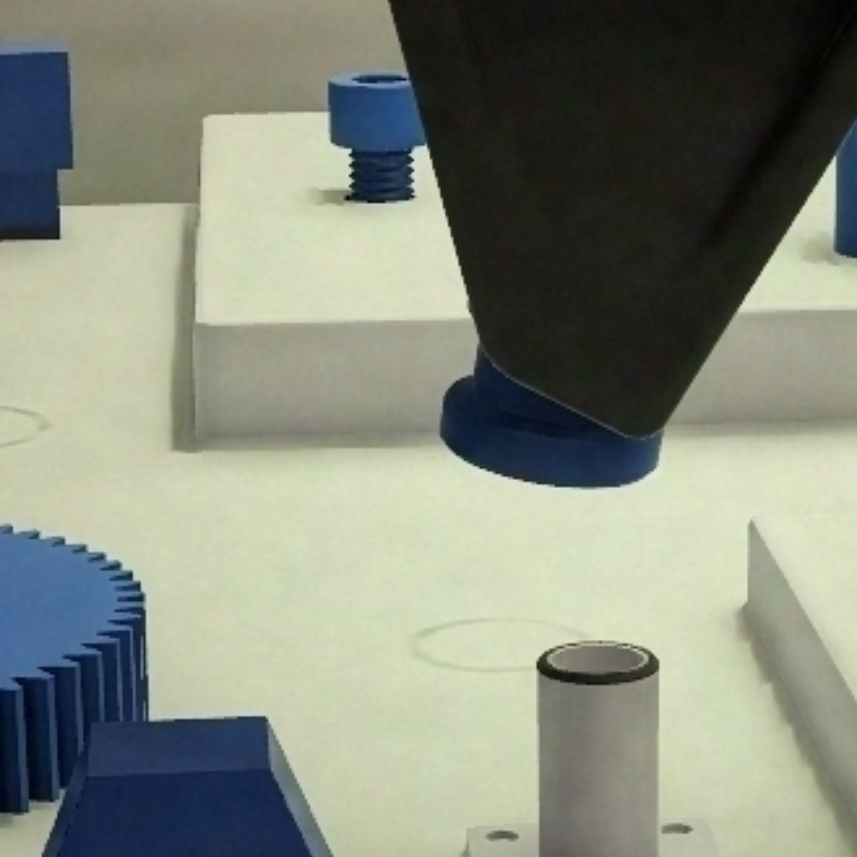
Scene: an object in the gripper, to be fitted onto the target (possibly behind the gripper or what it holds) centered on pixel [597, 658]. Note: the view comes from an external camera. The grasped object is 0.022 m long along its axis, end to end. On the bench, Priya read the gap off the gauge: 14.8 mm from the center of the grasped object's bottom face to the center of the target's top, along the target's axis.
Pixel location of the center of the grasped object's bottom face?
(547, 453)
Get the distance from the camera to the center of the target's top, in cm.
22.8 cm
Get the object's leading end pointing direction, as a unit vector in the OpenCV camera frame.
[-0.15, 0.93, 0.34]
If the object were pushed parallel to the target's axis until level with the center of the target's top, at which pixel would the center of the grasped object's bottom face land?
(549, 666)
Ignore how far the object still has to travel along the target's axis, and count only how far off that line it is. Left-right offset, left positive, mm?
3 mm
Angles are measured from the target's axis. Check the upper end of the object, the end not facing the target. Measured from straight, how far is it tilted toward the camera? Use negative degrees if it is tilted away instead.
4°
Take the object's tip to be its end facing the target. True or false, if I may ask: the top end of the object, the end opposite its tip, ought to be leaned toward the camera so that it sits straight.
False
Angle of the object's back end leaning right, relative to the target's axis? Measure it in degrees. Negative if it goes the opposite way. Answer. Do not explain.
9
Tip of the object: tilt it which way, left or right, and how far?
9° to the right
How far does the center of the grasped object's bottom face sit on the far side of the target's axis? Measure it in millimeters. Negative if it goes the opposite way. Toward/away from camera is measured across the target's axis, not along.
-2
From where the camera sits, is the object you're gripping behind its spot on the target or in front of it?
In front
